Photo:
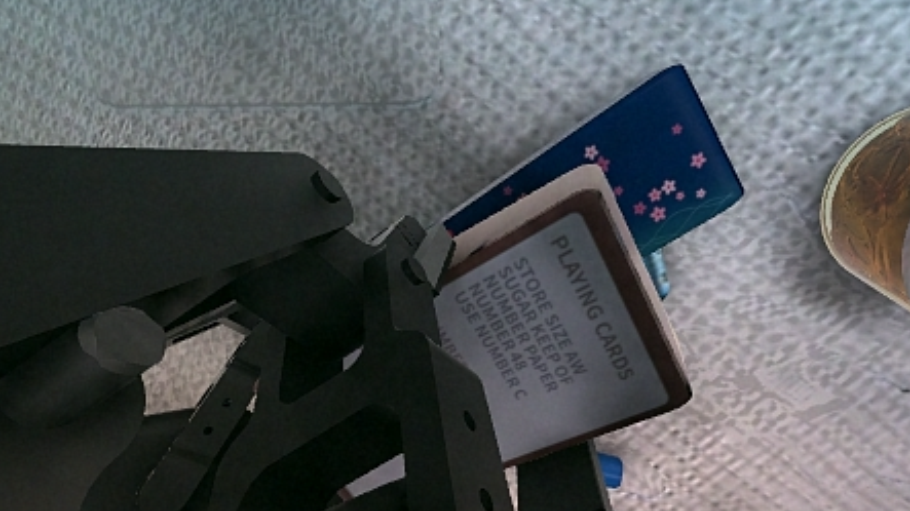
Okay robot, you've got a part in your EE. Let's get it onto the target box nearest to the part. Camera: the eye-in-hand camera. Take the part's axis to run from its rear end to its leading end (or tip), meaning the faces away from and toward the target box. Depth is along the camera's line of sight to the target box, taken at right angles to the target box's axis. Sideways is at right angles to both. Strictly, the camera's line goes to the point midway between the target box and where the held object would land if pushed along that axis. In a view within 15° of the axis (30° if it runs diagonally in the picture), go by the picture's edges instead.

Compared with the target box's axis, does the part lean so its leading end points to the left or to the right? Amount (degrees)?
0°
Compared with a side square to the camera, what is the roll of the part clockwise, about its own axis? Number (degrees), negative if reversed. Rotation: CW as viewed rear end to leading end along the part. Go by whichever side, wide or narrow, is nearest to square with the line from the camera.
35
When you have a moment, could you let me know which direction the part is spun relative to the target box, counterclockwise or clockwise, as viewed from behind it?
Clockwise
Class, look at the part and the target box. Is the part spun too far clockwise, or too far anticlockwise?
clockwise
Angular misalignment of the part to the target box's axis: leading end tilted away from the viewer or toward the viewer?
toward
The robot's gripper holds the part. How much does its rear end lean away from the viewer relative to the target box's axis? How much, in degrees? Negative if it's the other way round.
6
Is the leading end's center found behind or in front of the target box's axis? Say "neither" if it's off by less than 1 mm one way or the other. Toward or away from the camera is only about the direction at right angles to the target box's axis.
behind
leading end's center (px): (469, 339)
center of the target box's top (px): (508, 262)
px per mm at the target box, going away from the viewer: 2.4
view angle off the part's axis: 38°
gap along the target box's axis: 38.3 mm
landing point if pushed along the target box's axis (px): (491, 290)
